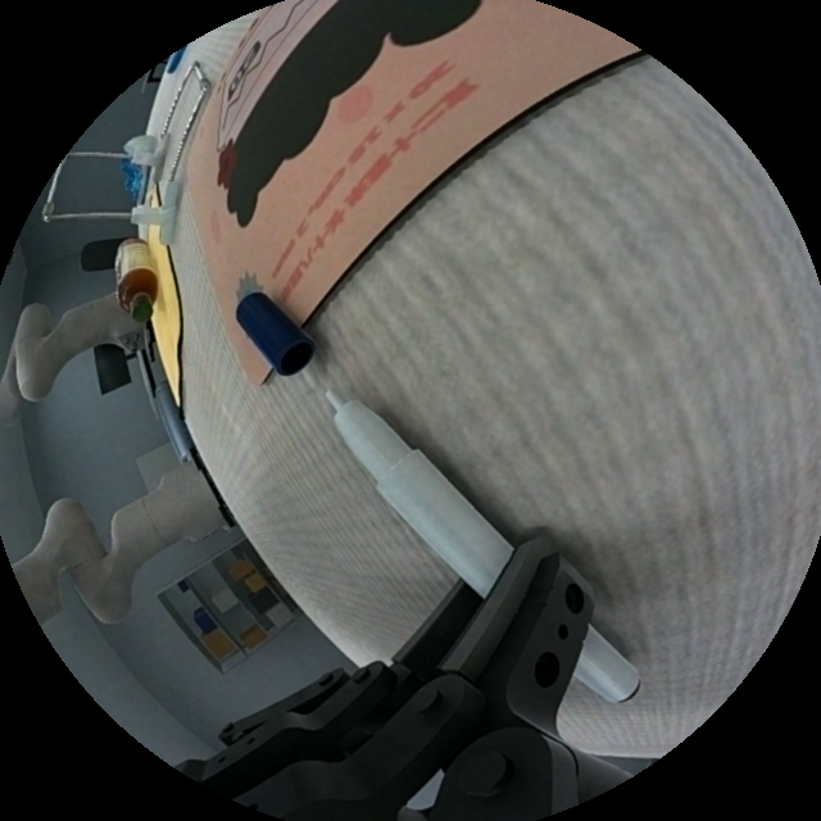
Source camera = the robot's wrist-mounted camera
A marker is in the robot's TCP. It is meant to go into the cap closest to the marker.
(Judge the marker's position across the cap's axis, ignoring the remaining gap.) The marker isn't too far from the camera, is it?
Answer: No, it isn't.
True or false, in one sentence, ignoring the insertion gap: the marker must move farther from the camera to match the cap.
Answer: True, it must move farther from the camera.
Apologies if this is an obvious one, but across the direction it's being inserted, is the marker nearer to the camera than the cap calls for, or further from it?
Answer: nearer
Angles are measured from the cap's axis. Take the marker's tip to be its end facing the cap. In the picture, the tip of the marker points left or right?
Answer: right
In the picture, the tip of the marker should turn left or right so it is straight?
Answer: left
